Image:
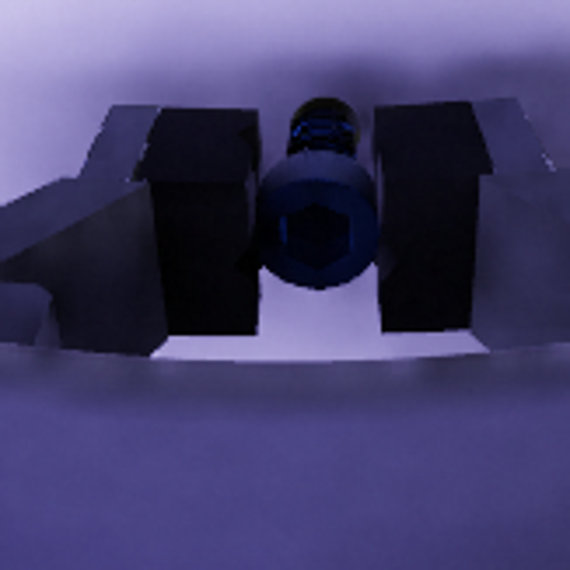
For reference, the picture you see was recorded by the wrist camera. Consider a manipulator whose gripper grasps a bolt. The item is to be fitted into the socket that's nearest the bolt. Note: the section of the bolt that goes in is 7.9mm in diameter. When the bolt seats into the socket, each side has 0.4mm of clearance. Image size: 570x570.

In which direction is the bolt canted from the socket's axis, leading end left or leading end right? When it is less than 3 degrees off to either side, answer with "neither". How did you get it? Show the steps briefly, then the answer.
Leading end at (321, 136)
20 mm back along its center line: (318, 202)
If it were straight, that would be at (305, 174)
The difference has a component of 12.8 px right
At about 9.83 px/mm, that's 12.8 / 9.83 = 1.3 mm
Its tail end leans asin(1.3 / 20) = 4° that way, so its leading end points left
Final answer: left
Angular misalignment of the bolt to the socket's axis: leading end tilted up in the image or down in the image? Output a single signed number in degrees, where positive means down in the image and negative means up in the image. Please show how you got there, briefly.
Leading end at (321, 136)
20 mm back along its center line: (318, 202)
If it were straight, that would be at (305, 174)
The difference has a component of 28.5 px down in the image
At about 9.14 px/mm, that's 28.5 / 9.14 = 3.1 mm
Its tail end leans asin(3.1 / 20) = 9° that way, so its leading end points up in the image
Final answer: -9
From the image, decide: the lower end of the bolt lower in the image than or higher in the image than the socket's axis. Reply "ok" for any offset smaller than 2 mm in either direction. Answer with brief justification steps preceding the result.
Leading end at (321, 136), socket at (325, 130)
Gap along the axis ≈ 5.7 mm
Pushed straight in, it lands at (325, 127)
Its miss has a component of 3.1 px up in the image
Scale that way ≈ 7.39 px/mm
Offset = 3.1 / 7.39 = 0.4 mm
Final answer: ok
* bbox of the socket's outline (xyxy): [291, 97, 360, 162]
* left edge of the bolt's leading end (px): (289, 136)
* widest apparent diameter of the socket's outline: 69 px
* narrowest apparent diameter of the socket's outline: 65 px
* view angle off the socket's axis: 12 degrees
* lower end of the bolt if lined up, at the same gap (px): (321, 139)
